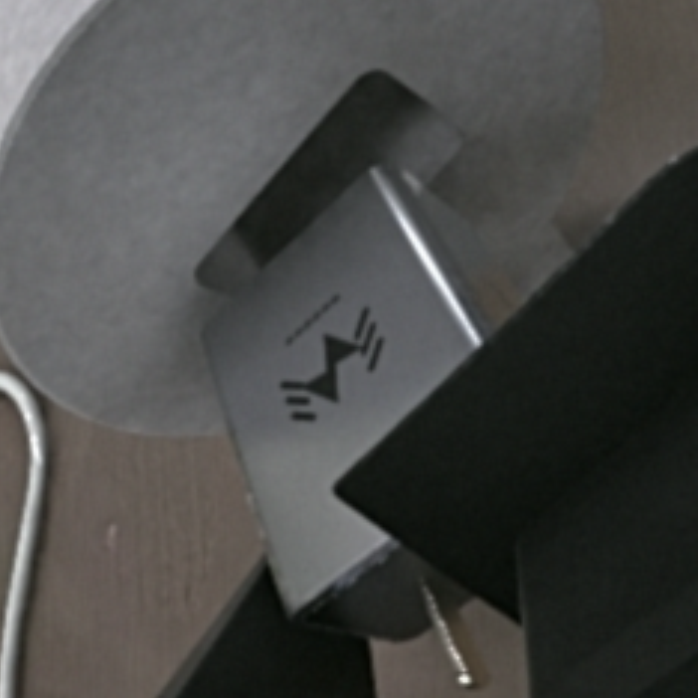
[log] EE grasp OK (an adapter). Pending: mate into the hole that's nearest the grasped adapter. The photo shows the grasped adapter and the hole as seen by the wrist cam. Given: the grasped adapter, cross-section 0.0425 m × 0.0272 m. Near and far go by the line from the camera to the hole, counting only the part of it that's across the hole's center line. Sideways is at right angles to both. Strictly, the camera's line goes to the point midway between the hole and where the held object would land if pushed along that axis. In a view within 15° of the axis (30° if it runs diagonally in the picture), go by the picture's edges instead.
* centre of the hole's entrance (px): [333, 204]
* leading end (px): [338, 283]
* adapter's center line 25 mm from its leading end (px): [393, 398]
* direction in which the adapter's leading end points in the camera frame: [-0.34, -0.63, 0.70]
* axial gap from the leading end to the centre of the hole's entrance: 8.3 mm
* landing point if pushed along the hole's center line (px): [315, 249]

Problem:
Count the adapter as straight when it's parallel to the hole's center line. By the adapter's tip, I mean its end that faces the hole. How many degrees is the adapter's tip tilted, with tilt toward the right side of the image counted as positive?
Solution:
7°

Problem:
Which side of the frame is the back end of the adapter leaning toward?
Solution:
Left

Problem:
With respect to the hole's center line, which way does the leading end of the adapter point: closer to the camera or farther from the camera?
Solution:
farther

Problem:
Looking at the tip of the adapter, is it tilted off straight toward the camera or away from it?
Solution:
Away

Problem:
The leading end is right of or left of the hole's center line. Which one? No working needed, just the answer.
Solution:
left

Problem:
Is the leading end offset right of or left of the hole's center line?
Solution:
left

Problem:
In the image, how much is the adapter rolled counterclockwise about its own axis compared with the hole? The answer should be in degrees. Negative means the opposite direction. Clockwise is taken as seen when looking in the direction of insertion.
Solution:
-3

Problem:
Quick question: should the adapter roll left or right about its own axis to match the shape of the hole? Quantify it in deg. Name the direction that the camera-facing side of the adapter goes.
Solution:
3 degrees left

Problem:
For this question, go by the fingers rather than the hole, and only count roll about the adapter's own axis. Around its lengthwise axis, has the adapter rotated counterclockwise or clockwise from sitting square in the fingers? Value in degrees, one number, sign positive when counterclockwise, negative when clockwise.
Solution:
-6

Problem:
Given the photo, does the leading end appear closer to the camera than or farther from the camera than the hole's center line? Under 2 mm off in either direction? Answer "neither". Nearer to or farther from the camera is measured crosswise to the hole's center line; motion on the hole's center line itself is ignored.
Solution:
farther

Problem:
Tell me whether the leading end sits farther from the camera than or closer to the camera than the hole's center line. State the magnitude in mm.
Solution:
6.6 mm farther
